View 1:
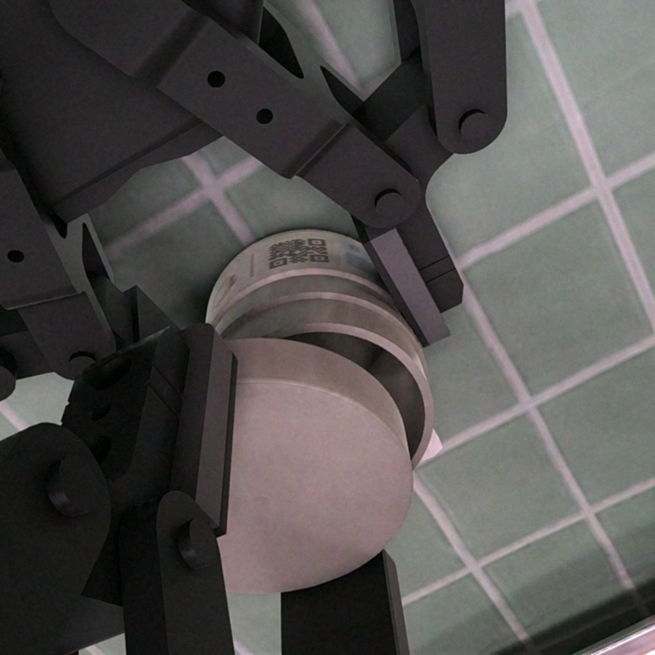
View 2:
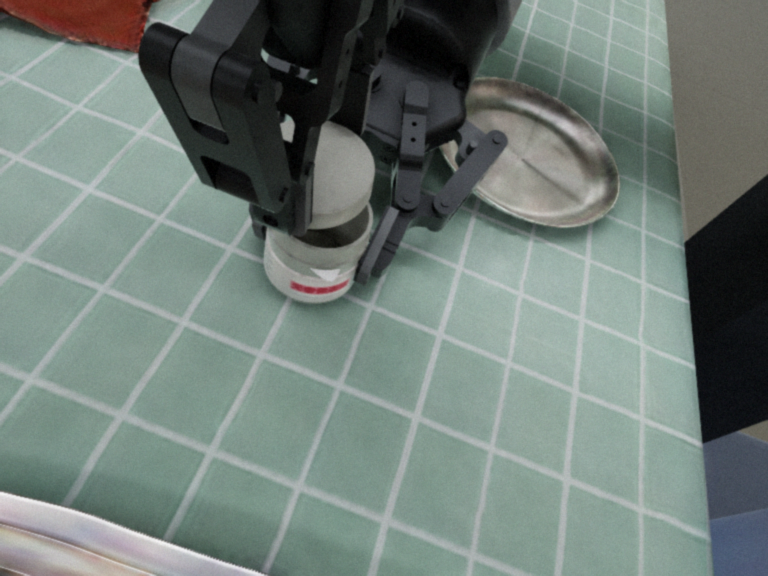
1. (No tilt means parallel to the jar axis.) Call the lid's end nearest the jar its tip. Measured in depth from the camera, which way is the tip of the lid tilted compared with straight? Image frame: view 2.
Away from the camera
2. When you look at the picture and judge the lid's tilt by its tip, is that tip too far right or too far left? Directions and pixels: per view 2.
The tip is too far right.
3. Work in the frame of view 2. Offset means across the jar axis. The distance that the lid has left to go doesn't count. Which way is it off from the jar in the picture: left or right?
Left
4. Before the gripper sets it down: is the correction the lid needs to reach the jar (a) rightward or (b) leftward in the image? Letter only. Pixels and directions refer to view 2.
a
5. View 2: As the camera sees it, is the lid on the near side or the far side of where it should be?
the far side
